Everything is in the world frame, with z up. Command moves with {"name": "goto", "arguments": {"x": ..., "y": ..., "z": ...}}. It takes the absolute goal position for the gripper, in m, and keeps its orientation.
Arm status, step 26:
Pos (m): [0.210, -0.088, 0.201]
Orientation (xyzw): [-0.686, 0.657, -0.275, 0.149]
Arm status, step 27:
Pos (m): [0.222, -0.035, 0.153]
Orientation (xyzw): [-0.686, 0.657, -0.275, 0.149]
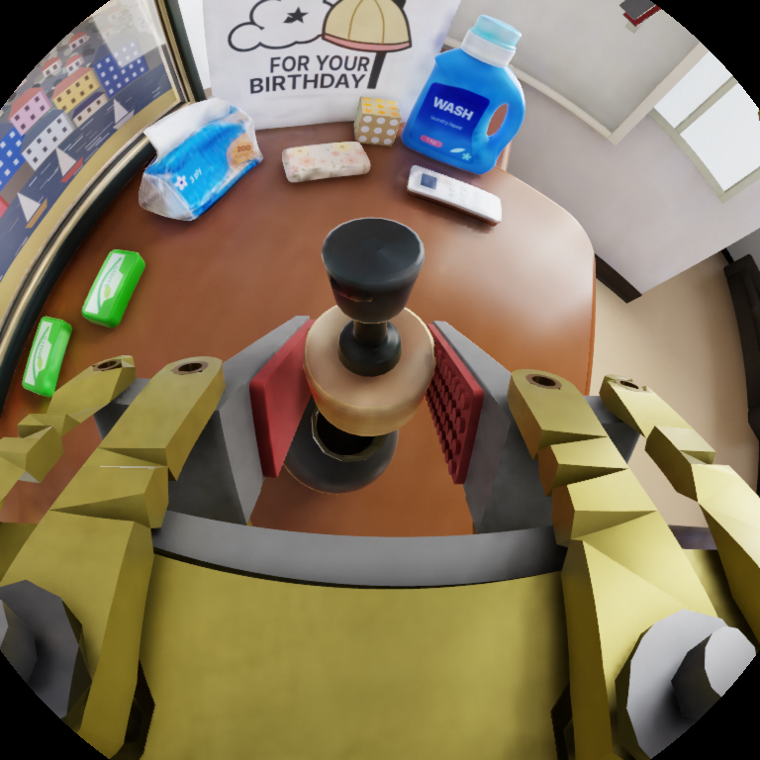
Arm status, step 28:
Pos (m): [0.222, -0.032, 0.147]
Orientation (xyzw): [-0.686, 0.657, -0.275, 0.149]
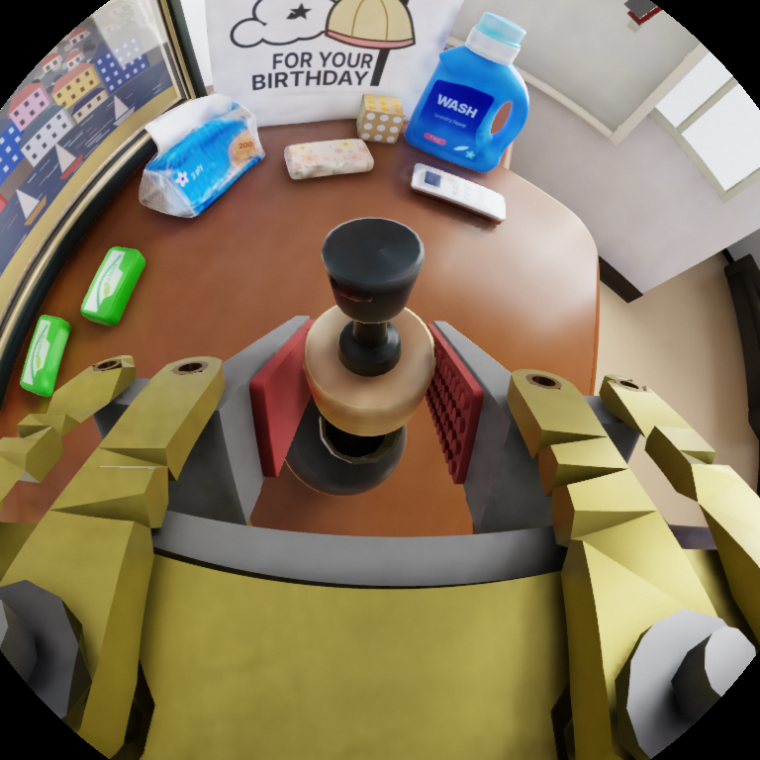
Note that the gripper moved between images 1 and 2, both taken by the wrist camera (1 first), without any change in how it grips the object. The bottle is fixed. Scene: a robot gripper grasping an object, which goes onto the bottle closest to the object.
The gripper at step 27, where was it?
[0.222, -0.035, 0.153]
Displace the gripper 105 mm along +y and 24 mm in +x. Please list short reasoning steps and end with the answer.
Now at [0.222, -0.032, 0.147]
Move by [0.024, 0.105, 0.000]
x: 0.222 + 0.024 = 0.246
y: -0.032 + 0.105 = 0.073
z: 0.147 + 0.000 = 0.147
Answer: {"name": "goto", "arguments": {"x": 0.246, "y": 0.073, "z": 0.147}}
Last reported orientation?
[-0.686, 0.657, -0.275, 0.149]
